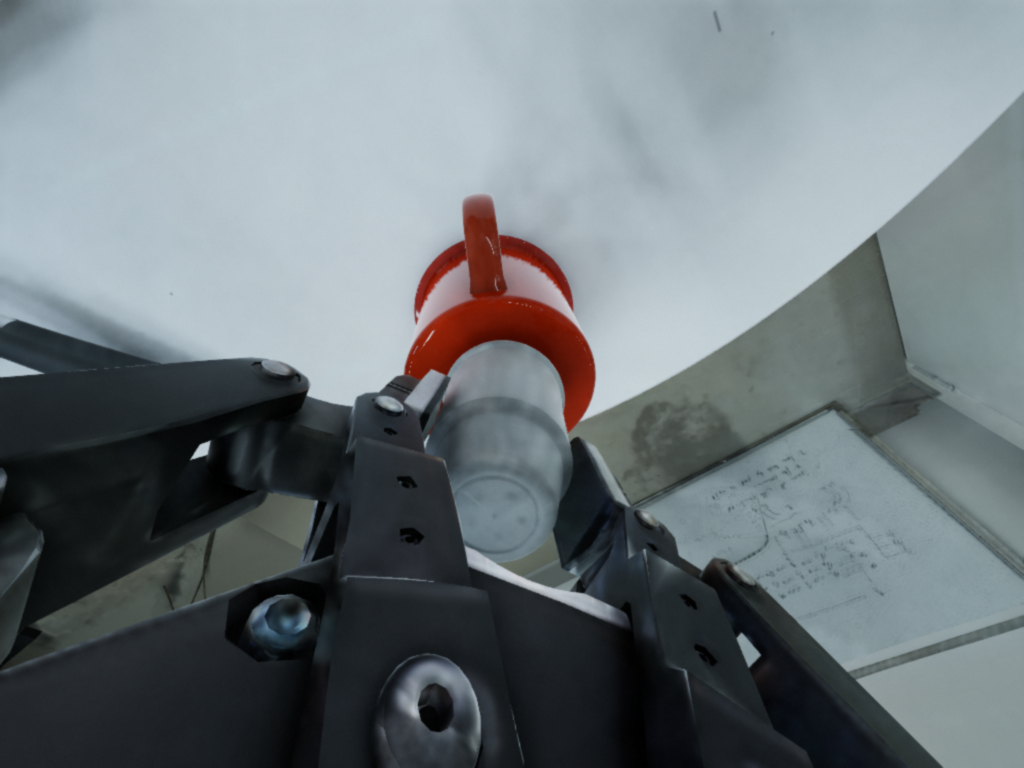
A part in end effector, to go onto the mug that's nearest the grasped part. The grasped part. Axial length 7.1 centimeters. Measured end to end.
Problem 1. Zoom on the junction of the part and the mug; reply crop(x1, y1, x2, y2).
crop(210, 160, 760, 710)
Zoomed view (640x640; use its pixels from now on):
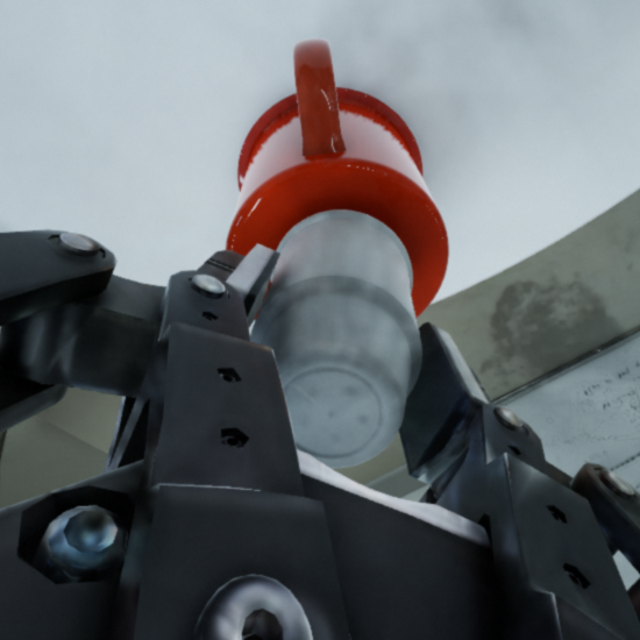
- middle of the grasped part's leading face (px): (342, 277)
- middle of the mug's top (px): (337, 269)
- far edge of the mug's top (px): (343, 350)
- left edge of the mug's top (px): (227, 277)
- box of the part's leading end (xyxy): [272, 209, 411, 339]
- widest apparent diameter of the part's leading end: 139 px
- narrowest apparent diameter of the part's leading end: 129 px
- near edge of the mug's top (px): (330, 164)
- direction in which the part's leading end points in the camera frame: [0.02, -0.31, 0.95]
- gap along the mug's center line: 11.0 mm
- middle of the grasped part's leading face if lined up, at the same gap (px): (338, 287)
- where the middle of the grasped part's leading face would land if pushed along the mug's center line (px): (340, 259)
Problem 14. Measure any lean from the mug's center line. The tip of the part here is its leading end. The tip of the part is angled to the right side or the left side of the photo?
It is angled to the right side.
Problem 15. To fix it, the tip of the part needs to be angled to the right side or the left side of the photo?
It needs to be angled to the left side.
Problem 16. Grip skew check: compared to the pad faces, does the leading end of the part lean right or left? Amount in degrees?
1 degree right
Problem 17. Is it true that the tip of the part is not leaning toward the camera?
Yes
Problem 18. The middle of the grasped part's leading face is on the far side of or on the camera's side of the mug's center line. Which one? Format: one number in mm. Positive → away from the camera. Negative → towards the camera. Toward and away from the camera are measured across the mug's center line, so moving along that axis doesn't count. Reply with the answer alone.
-4.2
